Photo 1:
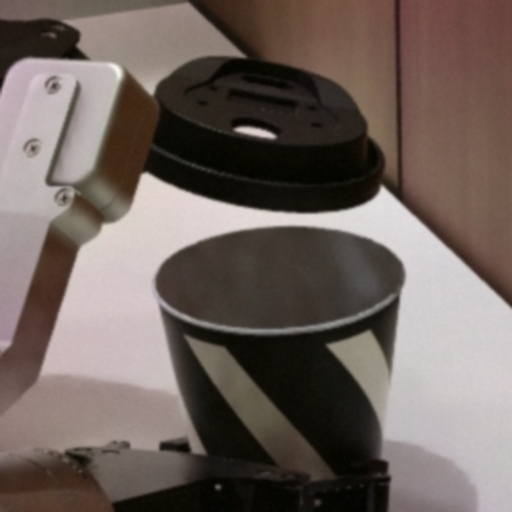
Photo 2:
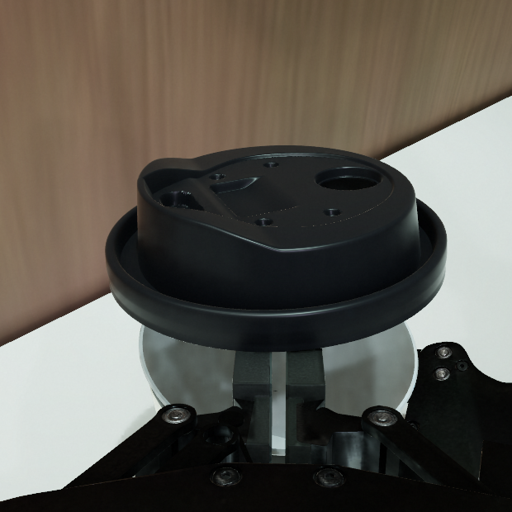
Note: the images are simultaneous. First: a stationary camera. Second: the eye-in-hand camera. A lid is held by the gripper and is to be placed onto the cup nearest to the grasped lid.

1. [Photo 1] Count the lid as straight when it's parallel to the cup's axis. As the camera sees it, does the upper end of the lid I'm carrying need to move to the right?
No
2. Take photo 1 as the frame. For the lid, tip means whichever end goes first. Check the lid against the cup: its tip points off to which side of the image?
Left
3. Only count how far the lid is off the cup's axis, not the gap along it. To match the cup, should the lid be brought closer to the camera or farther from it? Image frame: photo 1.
Closer
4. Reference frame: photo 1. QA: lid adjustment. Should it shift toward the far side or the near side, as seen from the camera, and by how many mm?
Near side, 8.7 mm
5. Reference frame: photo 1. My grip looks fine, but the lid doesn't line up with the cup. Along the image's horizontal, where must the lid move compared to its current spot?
To the right of it.
